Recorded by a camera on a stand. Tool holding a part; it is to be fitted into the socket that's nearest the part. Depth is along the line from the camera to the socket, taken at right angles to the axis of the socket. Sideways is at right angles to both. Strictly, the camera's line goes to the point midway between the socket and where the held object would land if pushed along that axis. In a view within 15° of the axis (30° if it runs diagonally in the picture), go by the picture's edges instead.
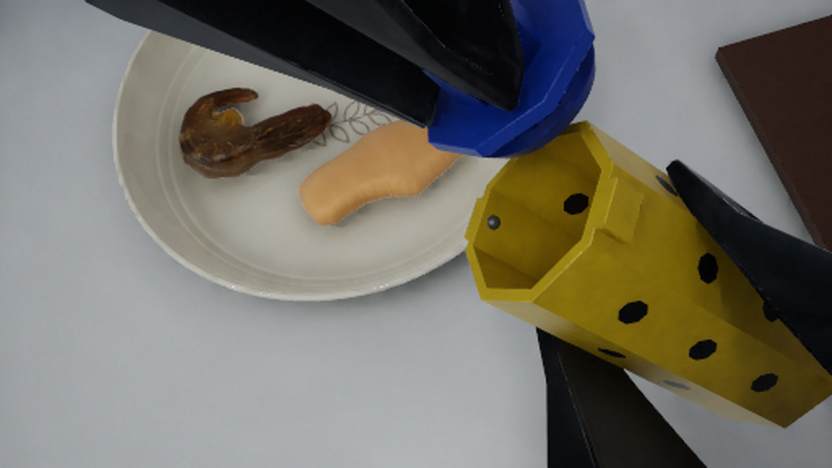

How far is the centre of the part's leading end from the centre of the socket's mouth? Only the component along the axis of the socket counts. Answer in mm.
7.1 mm
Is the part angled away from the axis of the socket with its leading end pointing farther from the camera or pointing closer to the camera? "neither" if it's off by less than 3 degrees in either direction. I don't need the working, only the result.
Farther
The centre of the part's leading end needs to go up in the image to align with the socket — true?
No
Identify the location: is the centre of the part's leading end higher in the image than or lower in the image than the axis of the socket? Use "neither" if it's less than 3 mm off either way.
Higher
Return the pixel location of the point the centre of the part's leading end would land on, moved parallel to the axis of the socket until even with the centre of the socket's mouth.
(556, 113)
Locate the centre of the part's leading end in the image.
(536, 99)
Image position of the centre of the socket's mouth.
(531, 211)
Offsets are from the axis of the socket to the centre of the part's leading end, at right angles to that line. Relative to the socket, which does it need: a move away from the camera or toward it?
toward
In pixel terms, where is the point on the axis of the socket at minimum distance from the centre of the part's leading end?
(510, 198)
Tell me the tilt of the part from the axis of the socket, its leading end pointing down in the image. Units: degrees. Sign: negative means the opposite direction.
8
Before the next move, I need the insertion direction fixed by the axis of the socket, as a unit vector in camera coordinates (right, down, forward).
[0.79, 0.40, 0.47]
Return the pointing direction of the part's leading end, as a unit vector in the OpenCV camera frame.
[0.69, 0.48, 0.55]
